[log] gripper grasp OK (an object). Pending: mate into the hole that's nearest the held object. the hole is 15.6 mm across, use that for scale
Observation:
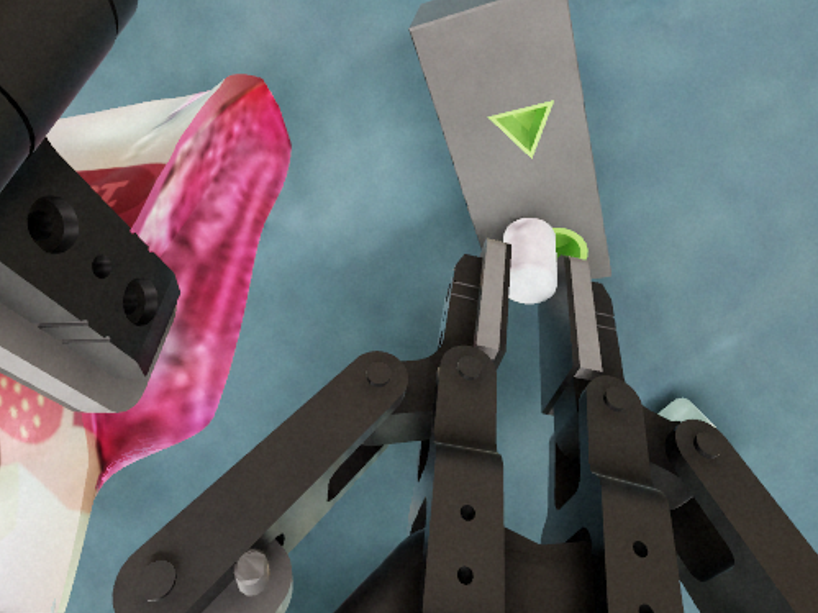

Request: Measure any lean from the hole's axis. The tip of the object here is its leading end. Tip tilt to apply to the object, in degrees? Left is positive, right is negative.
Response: +2°
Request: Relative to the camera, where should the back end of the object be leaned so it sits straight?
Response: Toward the camera
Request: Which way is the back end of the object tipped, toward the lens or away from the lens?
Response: Away from the lens
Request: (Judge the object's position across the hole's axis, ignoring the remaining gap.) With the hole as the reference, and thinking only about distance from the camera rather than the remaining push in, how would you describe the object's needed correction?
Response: Further from the camera
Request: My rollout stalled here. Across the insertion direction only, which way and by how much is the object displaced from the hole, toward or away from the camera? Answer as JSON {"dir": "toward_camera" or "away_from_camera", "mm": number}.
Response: {"dir": "toward_camera", "mm": 9}
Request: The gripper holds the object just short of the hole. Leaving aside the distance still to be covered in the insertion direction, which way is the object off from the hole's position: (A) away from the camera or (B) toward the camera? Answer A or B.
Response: B
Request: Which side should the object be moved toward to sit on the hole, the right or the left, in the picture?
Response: right
